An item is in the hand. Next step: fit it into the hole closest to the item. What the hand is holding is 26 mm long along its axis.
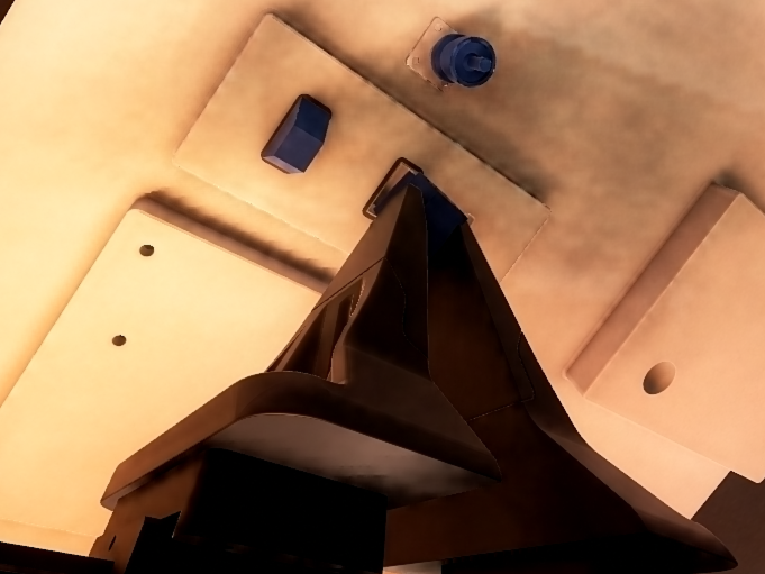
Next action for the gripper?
It's lined up and straight, so guide it straight in.
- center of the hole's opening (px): (397, 194)
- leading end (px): (399, 197)
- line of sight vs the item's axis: 27 degrees
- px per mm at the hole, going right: 3.0
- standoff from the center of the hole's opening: 4 mm
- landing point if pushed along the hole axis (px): (396, 192)
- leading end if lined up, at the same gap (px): (400, 199)
